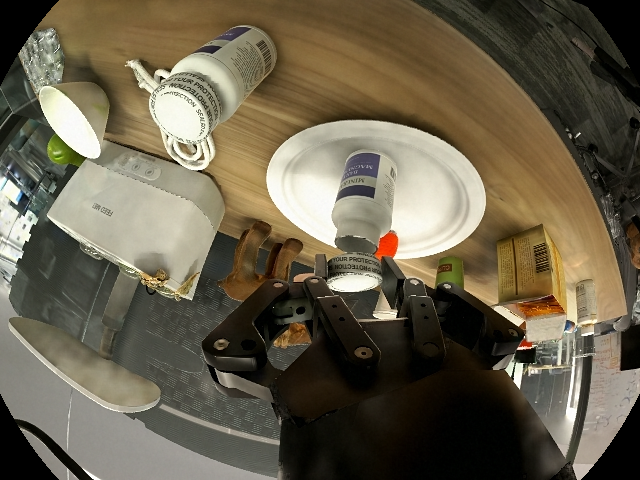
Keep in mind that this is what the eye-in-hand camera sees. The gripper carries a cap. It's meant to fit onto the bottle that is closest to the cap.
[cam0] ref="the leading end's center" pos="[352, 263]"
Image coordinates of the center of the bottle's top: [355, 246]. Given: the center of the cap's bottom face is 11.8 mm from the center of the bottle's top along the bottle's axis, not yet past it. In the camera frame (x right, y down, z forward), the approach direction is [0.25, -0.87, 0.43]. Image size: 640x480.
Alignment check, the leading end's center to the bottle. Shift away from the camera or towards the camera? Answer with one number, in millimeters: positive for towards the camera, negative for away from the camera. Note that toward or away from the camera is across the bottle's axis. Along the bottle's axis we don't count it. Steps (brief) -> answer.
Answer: Leading end at [352, 263], bottle at [355, 246]
Gap along the axis ≈ 11.8 mm
Pushed straight on, it lands at [356, 248]
Its miss has a component of 2.3 px away from the camera
Scale that way ≈ 0.6 px/mm
Offset = 2.3 / 0.6 = 3.8 mm
So: 3.8
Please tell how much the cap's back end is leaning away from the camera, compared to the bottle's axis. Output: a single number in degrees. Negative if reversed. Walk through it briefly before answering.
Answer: Leading end at [352, 263]
10 mm back along its center line: [353, 276]
If it were straight, that would be at [349, 276]
The difference has a component of 0.3 px towards the camera
At about 0.46 px/mm, that's 0.3 / 0.46 = 0.7 mm
Its back end leans asin(0.7 / 10) = 4° that way, so its leading end points away from the camera
So: -4
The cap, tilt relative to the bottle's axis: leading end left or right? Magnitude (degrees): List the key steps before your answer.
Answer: Leading end at [352, 263]
10 mm back along its center line: [353, 276]
If it were straight, that would be at [349, 276]
The difference has a component of 3.7 px right
At about 1.44 px/mm, that's 3.7 / 1.44 = 2.6 mm
Its back end leans asin(2.6 / 10) = 15° that way, so its leading end points left
So: Left, 15°
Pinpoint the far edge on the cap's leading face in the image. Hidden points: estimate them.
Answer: [350, 273]
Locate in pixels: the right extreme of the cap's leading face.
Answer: [379, 262]
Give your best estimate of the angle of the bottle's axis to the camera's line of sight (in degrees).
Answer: 64°
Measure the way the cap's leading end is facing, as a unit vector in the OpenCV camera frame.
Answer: [0.00, -0.87, 0.50]
